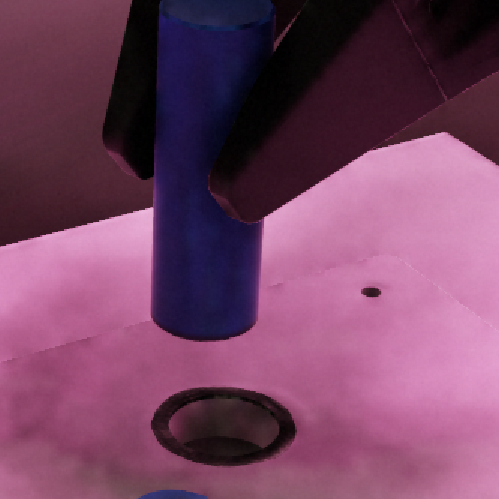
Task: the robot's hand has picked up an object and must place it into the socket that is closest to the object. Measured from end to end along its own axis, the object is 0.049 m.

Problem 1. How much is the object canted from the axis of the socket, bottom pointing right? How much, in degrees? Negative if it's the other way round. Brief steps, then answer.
Bottom at (204, 315)
30 mm back along its center line: (212, 133)
If it were straight, that would be at (211, 134)
The difference has a component of 0.5 px right
At about 7.08 px/mm, that's 0.5 / 7.08 = 0.1 mm
Its back end leans asin(0.1 / 30) = 0° that way
Final answer: 0
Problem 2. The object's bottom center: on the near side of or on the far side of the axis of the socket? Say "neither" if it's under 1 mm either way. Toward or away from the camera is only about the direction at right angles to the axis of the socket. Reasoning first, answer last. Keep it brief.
Bottom at (204, 315), socket at (224, 424)
Gap along the axis ≈ 21.1 mm
Pushed straight in, it lands at (199, 433)
Its miss has a component of 10.2 px to the near side
Scale that way ≈ 3.62 px/mm
Offset = 10.2 / 3.62 = 2.8 mm
Final answer: Near side
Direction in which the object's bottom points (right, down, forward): [0.00, 0.86, 0.51]
